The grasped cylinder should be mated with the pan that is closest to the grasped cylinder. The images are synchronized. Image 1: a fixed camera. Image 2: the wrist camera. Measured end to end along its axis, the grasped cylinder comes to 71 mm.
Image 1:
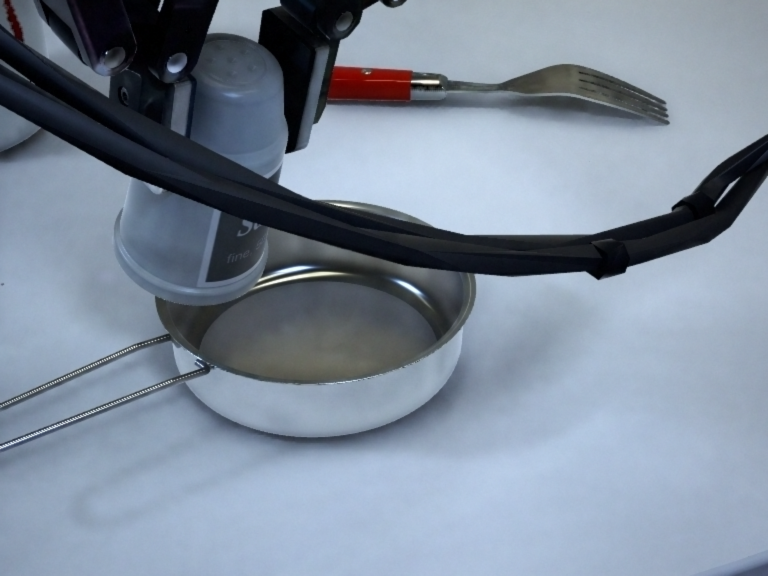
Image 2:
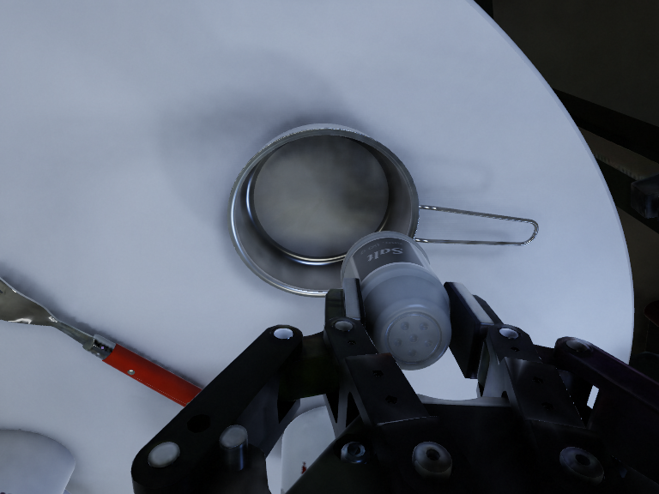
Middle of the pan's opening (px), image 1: [316, 282]
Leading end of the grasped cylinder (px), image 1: [189, 250]
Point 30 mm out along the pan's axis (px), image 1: [313, 199]
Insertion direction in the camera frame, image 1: [0.00, 0.82, 0.58]
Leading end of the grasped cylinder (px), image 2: [384, 273]
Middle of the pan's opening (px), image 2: [324, 223]
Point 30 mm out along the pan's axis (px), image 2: [328, 256]
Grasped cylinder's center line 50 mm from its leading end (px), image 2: [402, 313]
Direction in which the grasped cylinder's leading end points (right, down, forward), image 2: [-0.01, -0.25, 0.97]
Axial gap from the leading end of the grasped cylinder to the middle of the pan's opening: 15.1 mm
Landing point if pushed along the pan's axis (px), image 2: [379, 257]
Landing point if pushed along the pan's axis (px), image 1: [194, 291]

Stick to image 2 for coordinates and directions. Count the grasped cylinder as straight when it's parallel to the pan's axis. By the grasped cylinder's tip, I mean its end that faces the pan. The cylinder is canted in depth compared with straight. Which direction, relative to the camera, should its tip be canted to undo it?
Toward the camera

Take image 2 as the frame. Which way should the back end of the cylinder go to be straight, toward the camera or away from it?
Away from the camera, by 19°.

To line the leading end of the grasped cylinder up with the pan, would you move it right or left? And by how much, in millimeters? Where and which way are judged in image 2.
Left, 24.5 mm

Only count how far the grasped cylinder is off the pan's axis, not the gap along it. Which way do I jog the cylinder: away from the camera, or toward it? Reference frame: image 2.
toward

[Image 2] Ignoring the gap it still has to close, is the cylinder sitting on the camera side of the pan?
No
